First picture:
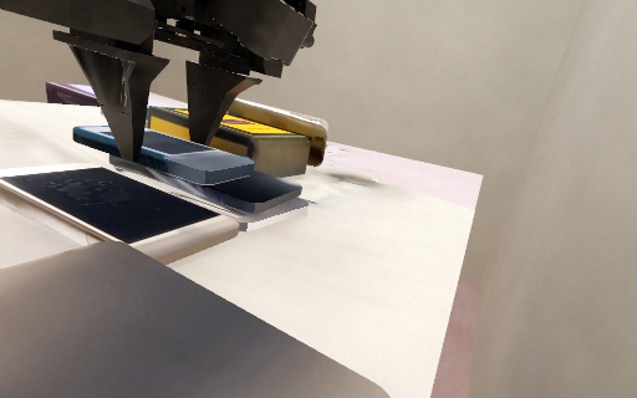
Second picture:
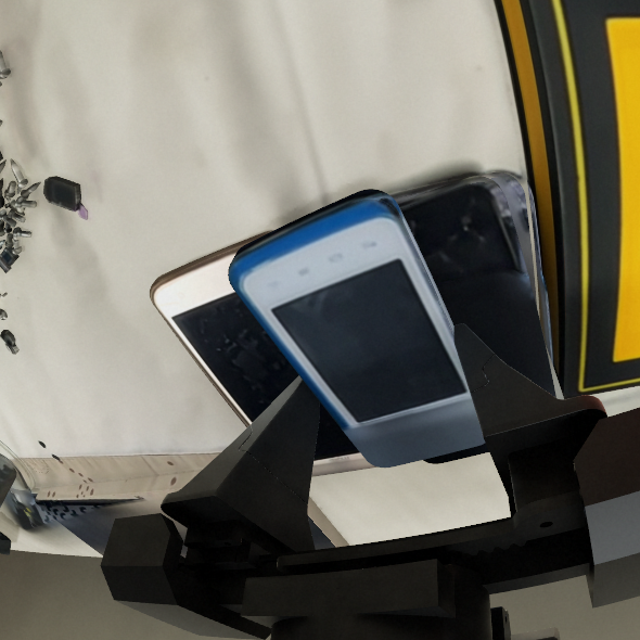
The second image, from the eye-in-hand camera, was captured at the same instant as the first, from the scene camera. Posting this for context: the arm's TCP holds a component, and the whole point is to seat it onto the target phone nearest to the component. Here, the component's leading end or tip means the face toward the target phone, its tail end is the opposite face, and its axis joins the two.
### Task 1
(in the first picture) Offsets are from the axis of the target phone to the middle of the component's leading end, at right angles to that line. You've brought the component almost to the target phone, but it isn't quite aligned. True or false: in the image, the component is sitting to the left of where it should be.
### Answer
True

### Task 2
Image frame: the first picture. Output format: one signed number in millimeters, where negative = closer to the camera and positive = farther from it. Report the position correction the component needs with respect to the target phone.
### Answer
5.1

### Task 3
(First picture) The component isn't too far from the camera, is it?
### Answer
No, it isn't.
